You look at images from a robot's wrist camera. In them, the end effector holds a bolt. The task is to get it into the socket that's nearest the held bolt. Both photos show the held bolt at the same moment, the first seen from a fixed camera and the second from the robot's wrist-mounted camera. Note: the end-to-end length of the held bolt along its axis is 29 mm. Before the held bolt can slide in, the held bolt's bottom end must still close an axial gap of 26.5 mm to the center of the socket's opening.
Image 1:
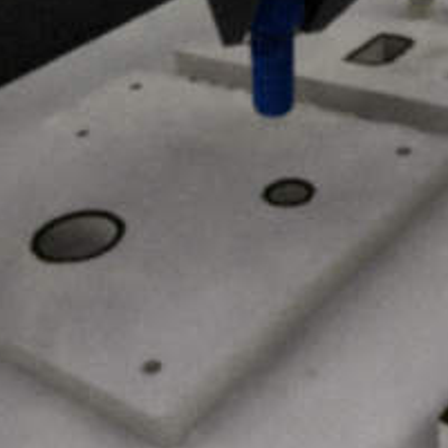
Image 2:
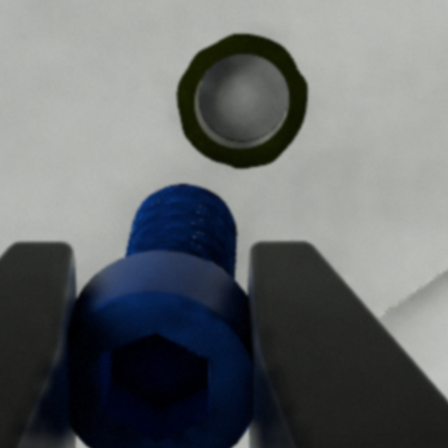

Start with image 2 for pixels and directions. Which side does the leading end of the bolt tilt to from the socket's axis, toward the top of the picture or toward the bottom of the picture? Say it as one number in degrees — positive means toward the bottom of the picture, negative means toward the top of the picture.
-12.4

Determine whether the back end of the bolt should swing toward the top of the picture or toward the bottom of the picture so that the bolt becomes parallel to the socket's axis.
Up

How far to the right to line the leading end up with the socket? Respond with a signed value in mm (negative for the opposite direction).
4.0

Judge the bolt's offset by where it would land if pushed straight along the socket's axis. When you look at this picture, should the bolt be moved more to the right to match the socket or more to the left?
right

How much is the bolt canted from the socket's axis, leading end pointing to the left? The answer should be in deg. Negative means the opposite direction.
-0.7

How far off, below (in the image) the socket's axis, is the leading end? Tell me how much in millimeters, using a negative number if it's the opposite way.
8.5

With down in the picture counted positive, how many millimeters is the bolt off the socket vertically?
8.5 mm

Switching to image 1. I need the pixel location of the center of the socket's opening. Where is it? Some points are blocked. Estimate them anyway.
(288, 192)

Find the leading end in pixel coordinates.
(273, 105)

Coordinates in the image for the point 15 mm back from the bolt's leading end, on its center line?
(271, 41)

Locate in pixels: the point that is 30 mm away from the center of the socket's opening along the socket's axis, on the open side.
(278, 70)

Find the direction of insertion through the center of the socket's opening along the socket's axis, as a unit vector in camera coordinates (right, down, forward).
[0.12, 0.79, 0.60]

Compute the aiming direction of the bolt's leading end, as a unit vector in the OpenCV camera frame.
[0.08, 0.65, 0.75]

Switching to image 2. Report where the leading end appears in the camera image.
(184, 230)

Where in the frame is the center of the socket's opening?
(241, 101)

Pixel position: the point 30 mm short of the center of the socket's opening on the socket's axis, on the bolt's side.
(235, 126)

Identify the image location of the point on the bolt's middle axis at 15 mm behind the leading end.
(171, 305)

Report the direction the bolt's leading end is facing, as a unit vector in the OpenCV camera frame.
[0.10, -0.32, 0.94]

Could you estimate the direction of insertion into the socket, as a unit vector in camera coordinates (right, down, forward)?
[0.10, -0.10, 0.99]

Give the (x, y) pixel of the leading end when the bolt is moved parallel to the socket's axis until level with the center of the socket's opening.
(198, 191)

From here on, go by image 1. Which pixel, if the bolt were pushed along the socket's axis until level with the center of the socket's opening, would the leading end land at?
(283, 214)

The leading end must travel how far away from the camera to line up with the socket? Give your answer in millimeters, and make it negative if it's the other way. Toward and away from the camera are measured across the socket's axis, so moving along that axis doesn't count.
9.2

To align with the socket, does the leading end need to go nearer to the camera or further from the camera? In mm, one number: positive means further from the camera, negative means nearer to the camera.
9.2
